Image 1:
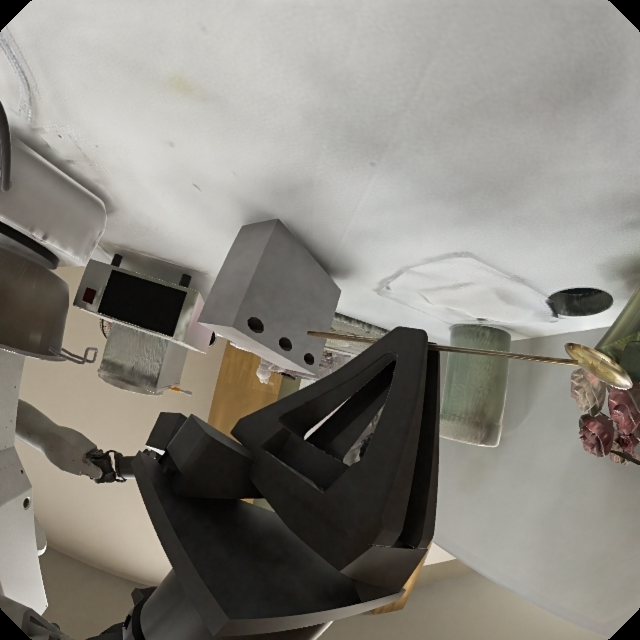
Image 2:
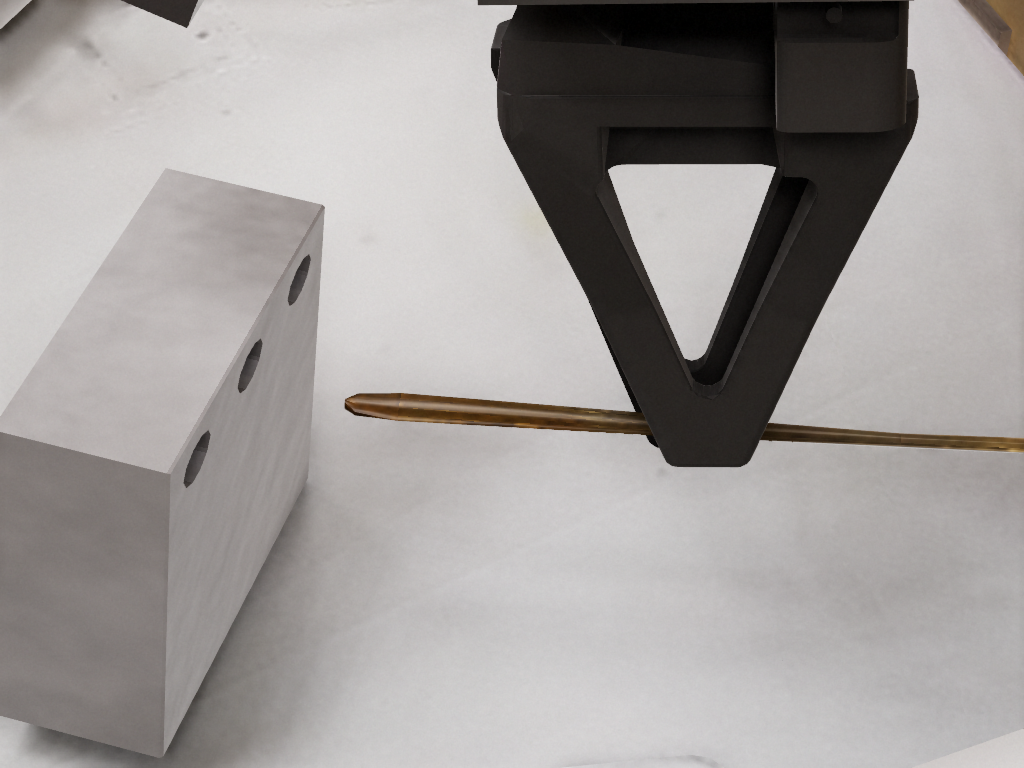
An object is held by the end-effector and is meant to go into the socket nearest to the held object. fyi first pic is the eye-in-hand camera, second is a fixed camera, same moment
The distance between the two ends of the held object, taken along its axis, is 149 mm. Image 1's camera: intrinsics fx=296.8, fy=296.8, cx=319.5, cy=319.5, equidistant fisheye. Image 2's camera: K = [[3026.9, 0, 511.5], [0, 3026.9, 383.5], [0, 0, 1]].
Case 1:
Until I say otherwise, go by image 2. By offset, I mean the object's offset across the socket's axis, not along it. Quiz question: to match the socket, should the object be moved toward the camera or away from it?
Toward it
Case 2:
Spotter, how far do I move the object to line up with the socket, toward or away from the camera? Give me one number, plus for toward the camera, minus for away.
+8 mm
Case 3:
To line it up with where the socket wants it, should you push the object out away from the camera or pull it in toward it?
Pull in
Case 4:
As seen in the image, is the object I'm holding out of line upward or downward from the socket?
downward
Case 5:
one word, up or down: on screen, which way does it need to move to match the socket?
up
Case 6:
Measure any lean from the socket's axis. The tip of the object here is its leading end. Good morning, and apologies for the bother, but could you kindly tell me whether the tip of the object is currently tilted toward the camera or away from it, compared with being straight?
Toward
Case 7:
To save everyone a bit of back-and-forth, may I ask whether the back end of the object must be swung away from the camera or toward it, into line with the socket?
Toward
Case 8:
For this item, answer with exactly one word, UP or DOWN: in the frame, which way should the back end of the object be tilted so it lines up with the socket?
DOWN
